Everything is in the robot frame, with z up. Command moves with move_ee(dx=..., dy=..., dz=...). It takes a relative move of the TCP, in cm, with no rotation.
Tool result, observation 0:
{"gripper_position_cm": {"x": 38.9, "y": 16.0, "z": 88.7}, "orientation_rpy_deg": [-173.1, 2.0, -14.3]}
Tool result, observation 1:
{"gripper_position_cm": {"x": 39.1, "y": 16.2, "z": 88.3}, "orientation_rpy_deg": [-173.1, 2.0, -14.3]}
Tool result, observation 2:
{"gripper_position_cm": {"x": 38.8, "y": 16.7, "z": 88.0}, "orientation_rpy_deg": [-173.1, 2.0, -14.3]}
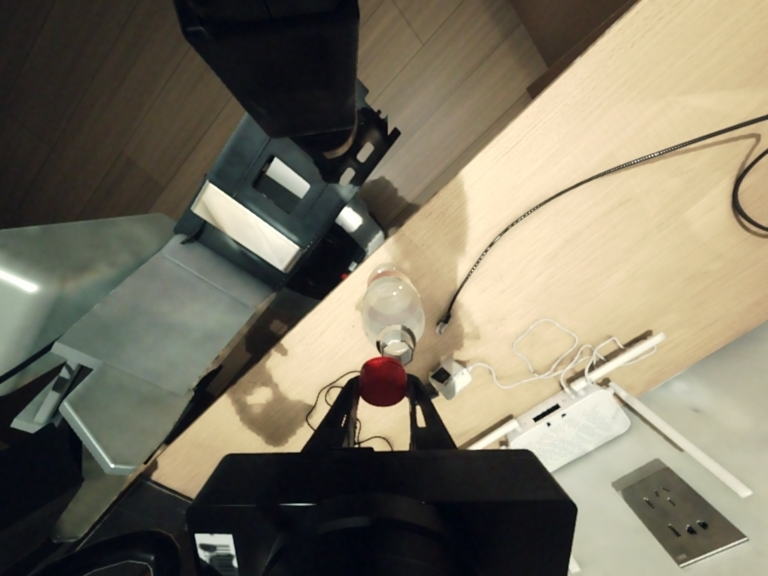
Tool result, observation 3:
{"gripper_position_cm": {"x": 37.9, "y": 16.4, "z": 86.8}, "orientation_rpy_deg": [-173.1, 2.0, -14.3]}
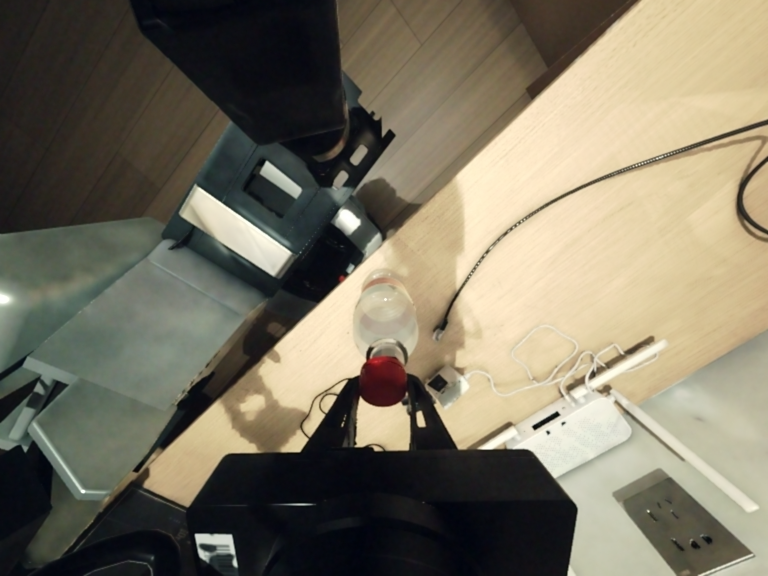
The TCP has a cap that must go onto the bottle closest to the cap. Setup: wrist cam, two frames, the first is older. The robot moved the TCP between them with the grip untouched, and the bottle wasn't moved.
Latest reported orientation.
[-173.1, 2.0, -14.3]
